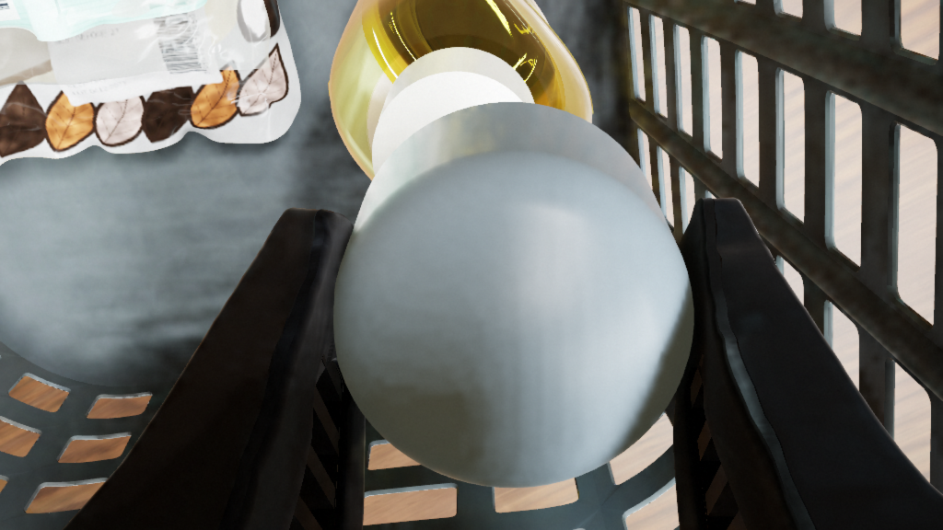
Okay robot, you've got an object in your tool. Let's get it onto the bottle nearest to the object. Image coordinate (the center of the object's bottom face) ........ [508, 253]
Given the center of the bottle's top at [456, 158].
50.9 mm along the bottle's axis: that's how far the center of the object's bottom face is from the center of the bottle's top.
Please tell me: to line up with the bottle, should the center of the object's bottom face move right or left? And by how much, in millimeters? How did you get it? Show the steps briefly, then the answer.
Leading end at [508, 253], bottle at [456, 158]
Gap along the axis ≈ 50.9 mm
Pushed straight on, it lands at [501, 142]
Its miss has a component of 44.7 px right
Scale that way ≈ 6.22 px/mm
Offset = 44.7 / 6.22 = 7.2 mm
Answer: Left, 7.2 mm
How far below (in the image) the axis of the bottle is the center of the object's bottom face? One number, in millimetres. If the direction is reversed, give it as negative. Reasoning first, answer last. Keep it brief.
Leading end at [508, 253], bottle at [456, 158]
Gap along the axis ≈ 50.9 mm
Pushed straight on, it lands at [501, 142]
Its miss has a component of 16.3 px up in the image
Scale that way ≈ 6.06 px/mm
Offset = 16.3 / 6.06 = 2.7 mm
Answer: -2.7
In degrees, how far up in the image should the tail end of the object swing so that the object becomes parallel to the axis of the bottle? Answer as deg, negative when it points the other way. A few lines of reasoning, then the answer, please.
Leading end at [508, 253]
20 mm back along its center line: [511, 329]
If it were straight, that would be at [514, 330]
The difference has a component of 1.0 px up in the image
At about 9.95 px/mm, that's 1.0 / 9.95 = 0.1 mm
Its tail end leans asin(0.1 / 20) = 0° that way
Answer: 0
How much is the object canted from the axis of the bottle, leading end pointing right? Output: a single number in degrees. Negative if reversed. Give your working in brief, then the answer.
Leading end at [508, 253]
20 mm back along its center line: [511, 329]
If it were straight, that would be at [514, 330]
The difference has a component of 2.2 px left
At about 10.97 px/mm, that's 2.2 / 10.97 = 0.2 mm
Its tail end leans asin(0.2 / 20) = 1° that way, so its leading end points right
Answer: 1
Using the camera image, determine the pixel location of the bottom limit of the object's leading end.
[506, 390]
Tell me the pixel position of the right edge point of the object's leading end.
[663, 255]
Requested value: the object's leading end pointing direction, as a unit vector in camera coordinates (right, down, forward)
[0.02, -0.36, 0.93]
